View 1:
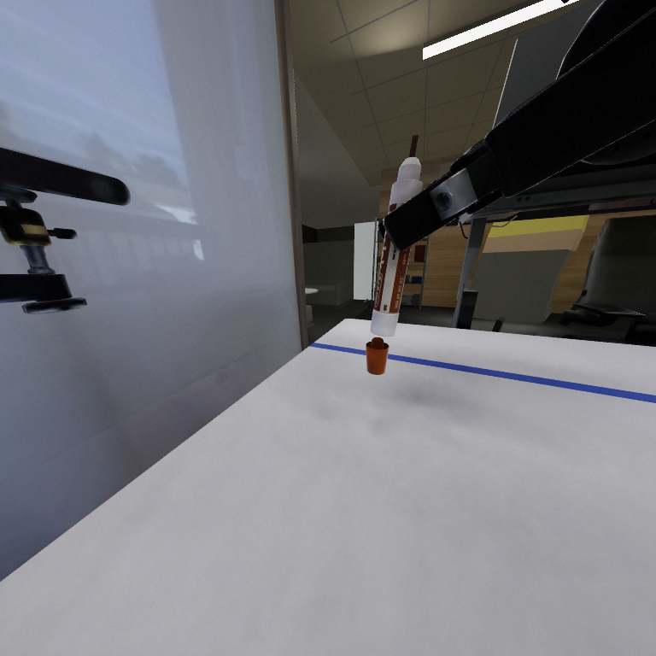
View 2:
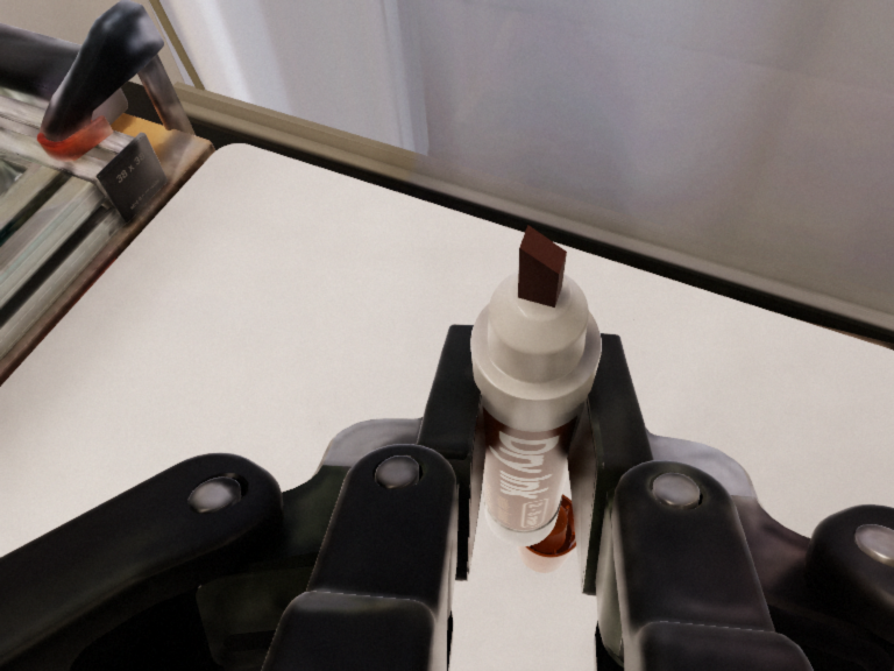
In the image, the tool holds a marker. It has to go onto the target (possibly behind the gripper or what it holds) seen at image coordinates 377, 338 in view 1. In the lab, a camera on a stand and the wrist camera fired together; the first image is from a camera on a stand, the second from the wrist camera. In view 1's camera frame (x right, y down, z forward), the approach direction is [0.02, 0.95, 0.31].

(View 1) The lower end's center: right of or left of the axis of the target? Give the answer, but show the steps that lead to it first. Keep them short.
Lower end at [382, 332], target at [377, 338]
Gap along the axis ≈ 7.8 mm
Pushed straight on, it lands at [381, 342]
Its miss has a component of 4.1 px right
Scale that way ≈ 1.35 px/mm
Offset = 4.1 / 1.35 = 3.0 mm
Answer: Right
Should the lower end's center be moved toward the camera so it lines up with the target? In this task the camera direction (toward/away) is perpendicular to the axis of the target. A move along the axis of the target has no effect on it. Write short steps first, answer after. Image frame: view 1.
View 1: lower end at [382, 332], target at [377, 338]
View 2: lower end at [520, 509], target at [550, 516]
Let g be the gap along the axis, d the offset away from view 1's camera, and s the offset to the right in view 1
s ≈ 3.1 mm
In view 1 it looks 4.7 mm out along the axis: 0.94 g + 0.35 d = 4.7
In view 2 it looks -7.3 mm across the axis (right is positive): 1.0 d = -7.3
Solving: g = 7.7 mm, d = -7.3 mm
Answer: No
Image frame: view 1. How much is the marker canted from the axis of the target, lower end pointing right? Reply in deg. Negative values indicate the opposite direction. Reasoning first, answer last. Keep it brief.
Lower end at [382, 332]
50 mm back along its center line: [394, 261]
If it were straight, that would be at [387, 260]
The difference has a component of 7.2 px right
At about 1.59 px/mm, that's 7.2 / 1.59 = 4.5 mm
Its top leans asin(4.5 / 50) = 5° that way, so its lower end points left
Answer: -5
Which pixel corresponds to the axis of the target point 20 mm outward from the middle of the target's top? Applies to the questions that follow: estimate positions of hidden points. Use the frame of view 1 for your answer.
[379, 313]
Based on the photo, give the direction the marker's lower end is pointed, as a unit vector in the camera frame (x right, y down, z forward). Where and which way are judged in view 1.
[-0.07, 0.94, 0.32]
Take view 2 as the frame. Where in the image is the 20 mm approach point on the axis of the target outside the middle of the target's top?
[556, 488]
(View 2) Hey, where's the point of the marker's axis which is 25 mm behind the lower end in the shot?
[523, 482]
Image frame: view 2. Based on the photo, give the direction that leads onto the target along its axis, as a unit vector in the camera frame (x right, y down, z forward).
[0.05, 0.54, 0.84]
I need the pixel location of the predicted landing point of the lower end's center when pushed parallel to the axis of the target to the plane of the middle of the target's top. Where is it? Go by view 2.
[519, 519]
